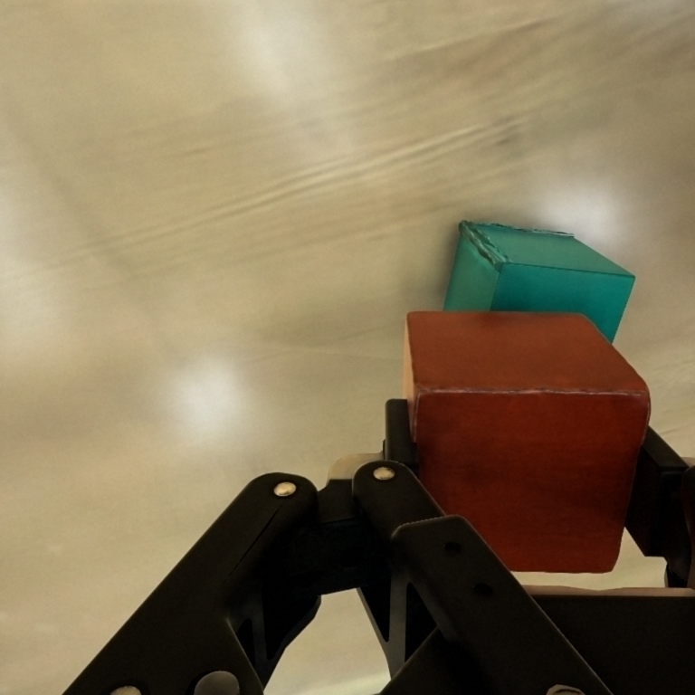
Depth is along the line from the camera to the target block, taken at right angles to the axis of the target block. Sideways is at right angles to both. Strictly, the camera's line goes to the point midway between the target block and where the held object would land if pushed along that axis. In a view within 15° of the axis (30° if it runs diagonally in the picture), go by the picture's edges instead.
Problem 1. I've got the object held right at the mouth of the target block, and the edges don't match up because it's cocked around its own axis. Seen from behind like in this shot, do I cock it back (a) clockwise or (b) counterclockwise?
a
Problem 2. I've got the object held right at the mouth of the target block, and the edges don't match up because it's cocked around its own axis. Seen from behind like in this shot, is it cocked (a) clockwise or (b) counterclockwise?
b
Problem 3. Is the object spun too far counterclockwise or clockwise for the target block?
Counterclockwise
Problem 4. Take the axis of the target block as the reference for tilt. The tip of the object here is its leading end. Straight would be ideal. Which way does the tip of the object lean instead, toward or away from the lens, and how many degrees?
Away from the lens, 8°
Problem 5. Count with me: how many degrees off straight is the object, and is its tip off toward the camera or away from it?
8 degrees, away from the camera.
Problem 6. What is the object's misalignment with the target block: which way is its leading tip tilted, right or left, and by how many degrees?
Right, 5 degrees
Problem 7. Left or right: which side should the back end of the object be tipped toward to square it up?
Right
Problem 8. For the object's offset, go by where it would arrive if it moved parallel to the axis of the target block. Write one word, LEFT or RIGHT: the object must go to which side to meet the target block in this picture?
RIGHT
